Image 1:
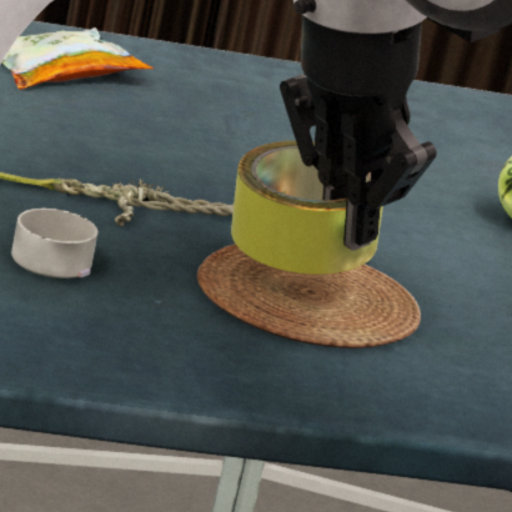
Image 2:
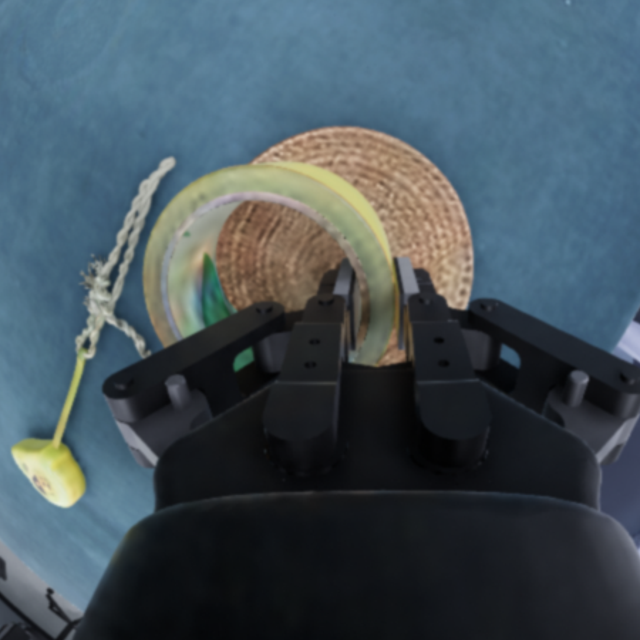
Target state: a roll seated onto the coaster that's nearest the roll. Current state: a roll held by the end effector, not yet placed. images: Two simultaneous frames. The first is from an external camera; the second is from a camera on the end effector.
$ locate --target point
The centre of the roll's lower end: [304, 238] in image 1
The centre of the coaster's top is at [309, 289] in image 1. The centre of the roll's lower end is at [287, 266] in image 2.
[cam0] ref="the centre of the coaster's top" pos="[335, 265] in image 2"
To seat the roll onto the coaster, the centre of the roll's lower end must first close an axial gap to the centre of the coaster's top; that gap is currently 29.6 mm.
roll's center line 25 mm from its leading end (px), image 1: [308, 206]
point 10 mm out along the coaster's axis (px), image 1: [312, 276]
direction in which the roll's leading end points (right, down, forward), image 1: [-0.09, 0.87, 0.49]
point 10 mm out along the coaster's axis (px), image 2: [332, 268]
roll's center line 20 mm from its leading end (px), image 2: [277, 279]
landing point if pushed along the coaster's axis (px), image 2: [300, 258]
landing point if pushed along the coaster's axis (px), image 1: [295, 276]
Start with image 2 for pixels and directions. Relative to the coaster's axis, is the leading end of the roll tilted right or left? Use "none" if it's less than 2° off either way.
none
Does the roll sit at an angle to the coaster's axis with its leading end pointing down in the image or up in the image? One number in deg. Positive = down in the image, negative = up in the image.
-8
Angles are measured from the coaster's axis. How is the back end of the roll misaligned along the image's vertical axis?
Tilted down
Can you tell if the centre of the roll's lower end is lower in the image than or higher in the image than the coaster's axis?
higher
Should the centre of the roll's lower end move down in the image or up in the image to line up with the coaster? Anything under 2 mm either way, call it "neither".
down
